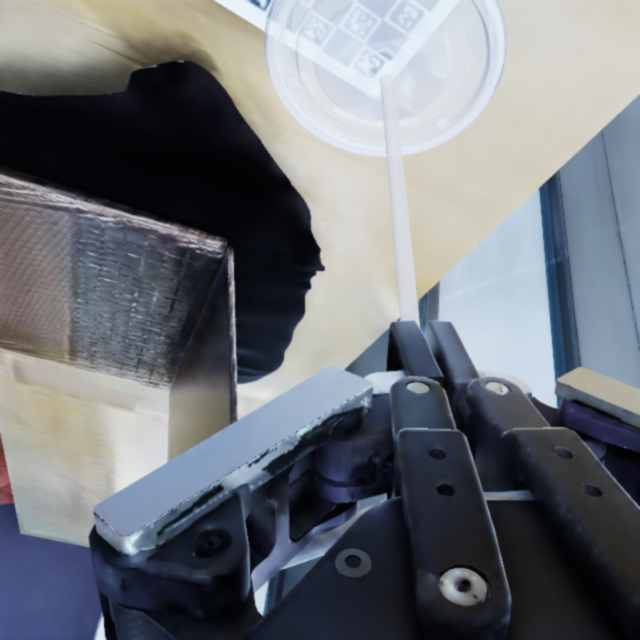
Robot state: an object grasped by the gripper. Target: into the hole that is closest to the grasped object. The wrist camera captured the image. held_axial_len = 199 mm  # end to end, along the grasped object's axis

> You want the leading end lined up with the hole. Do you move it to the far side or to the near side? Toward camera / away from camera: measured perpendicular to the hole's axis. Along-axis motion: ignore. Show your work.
Leading end at (387, 79), hole at (378, 67)
Gap along the axis ≈ 4.2 mm
Pushed straight in, it lands at (387, 73)
Its miss has a component of 4.8 px to the far side
Scale that way ≈ 2.1 px/mm
Offset = 4.8 / 2.1 = 2.3 mm
Final answer: Near side
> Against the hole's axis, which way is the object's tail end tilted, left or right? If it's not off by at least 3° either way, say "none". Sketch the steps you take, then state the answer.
Leading end at (387, 79)
50 mm back along its center line: (394, 161)
If it were straight, that would be at (378, 161)
The difference has a component of 16.8 px right
At about 2.65 px/mm, that's 16.8 / 2.65 = 6.3 mm
Its tail end leans asin(6.3 / 50) = 7° that way, so its leading end points left
Final answer: Right
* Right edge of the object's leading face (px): (394, 79)
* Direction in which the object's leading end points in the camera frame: [0.00, -0.84, 0.54]
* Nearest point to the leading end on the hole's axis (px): (377, 73)
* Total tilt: 7°
